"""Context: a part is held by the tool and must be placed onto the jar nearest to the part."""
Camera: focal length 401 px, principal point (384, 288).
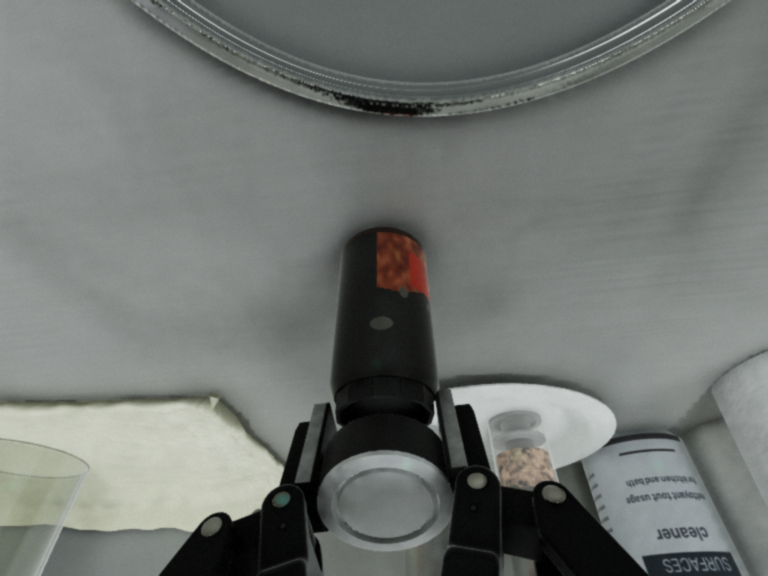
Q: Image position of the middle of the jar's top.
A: (384, 418)

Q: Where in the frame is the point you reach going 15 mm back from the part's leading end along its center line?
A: (385, 501)

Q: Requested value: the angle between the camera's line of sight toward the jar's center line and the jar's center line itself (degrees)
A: 67°

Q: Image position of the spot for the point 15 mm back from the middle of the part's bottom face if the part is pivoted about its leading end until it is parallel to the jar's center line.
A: (386, 512)

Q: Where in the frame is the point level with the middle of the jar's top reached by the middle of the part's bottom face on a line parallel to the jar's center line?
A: (385, 420)

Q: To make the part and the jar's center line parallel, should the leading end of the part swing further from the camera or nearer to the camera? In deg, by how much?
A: nearer, 25°

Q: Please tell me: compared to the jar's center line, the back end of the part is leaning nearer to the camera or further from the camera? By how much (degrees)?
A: nearer, 25°

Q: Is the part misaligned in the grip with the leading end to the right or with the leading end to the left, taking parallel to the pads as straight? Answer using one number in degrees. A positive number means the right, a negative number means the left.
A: 0

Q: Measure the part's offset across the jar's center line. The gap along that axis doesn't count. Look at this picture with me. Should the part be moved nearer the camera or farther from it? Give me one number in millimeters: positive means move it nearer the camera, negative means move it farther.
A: +2 mm

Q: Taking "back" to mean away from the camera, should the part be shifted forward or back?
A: forward
